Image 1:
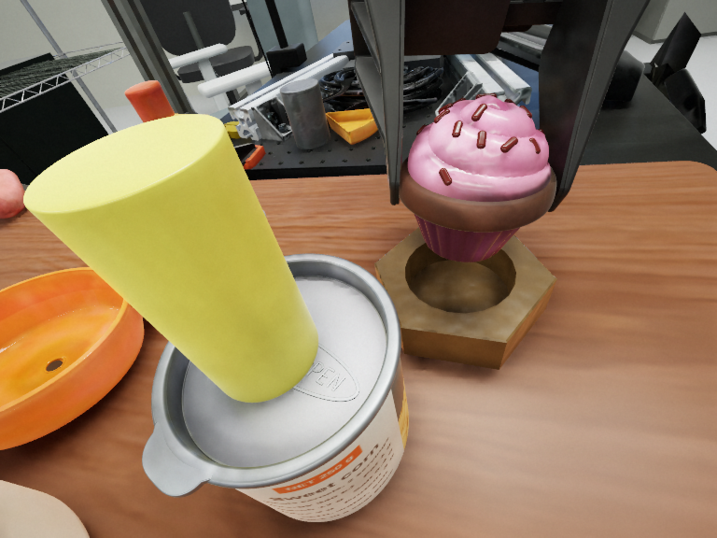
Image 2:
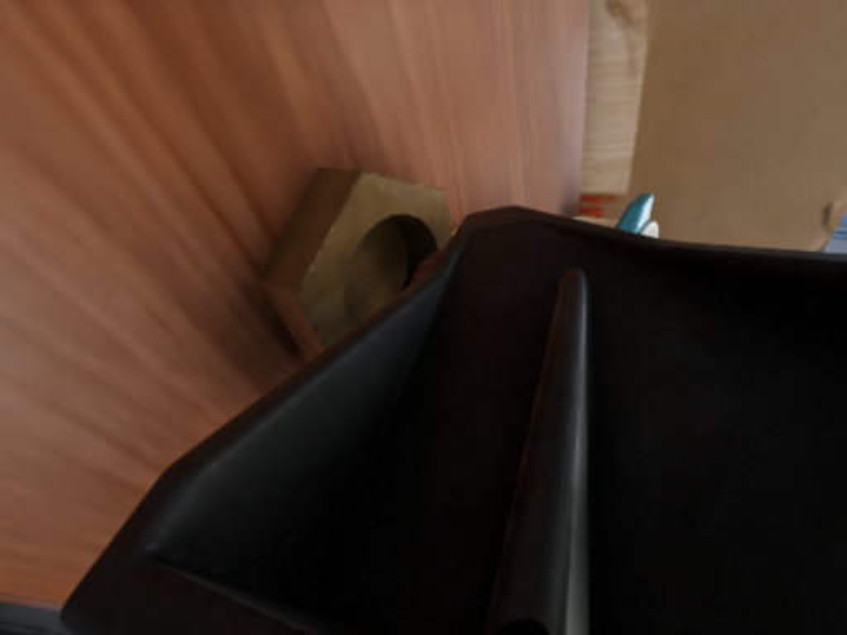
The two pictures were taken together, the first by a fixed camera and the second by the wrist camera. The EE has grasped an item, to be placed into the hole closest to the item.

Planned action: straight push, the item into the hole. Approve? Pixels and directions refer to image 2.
No. Tilt the item's tail end 7° away from the camera, pivoting on its leading end. Then slide it straight in.
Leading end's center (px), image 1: [461, 239]
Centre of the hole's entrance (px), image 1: [458, 269]
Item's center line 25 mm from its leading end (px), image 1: [472, 180]
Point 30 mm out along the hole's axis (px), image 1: [462, 213]
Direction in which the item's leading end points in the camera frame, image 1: [0.06, 0.75, 0.66]
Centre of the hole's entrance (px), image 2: [398, 284]
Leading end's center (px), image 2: [440, 295]
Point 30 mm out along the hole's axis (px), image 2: [474, 308]
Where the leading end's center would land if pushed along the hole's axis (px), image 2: [398, 282]
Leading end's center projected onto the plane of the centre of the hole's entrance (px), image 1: [459, 270]
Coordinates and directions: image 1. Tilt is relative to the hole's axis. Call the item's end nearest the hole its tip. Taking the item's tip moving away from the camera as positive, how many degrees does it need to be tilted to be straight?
5°
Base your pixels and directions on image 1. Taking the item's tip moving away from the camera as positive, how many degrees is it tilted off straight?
-5°
